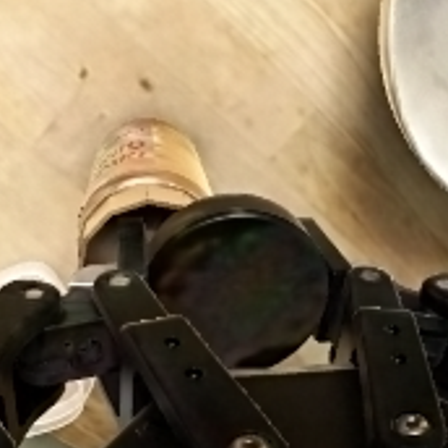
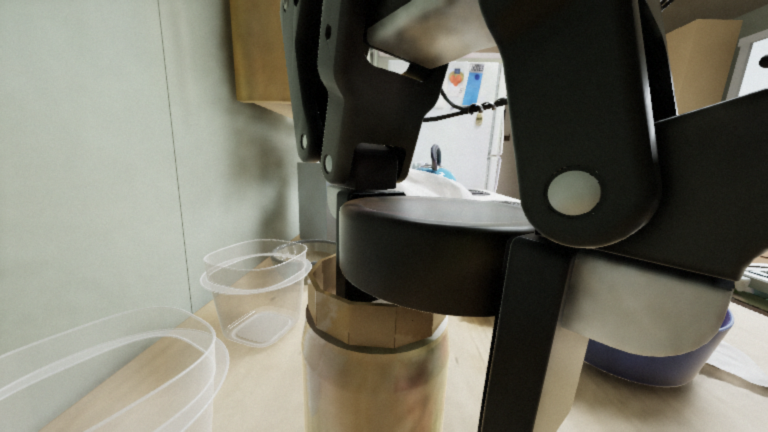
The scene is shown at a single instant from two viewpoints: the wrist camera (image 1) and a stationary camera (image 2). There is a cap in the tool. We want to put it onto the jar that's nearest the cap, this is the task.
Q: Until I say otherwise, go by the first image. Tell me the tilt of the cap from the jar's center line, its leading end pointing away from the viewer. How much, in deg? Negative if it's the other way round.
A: 0
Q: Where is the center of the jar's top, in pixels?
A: [152, 268]
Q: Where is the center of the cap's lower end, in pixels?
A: [229, 275]
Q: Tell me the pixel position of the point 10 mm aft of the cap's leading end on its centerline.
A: [235, 294]
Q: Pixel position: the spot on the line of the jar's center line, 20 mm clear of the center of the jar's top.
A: [155, 306]
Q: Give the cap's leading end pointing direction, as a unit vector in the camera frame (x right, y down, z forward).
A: [0.00, -0.29, 0.96]
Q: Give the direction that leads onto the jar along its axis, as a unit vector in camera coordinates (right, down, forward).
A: [-0.01, -0.29, 0.96]
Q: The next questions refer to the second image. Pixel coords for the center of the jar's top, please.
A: [379, 270]
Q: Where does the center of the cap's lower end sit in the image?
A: [437, 264]
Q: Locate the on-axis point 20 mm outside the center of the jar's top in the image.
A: [381, 206]
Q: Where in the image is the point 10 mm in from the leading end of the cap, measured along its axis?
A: [440, 225]
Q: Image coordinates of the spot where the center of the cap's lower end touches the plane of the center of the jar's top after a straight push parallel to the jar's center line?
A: [435, 295]
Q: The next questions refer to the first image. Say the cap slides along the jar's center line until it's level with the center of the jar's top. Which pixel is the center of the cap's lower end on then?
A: [224, 261]
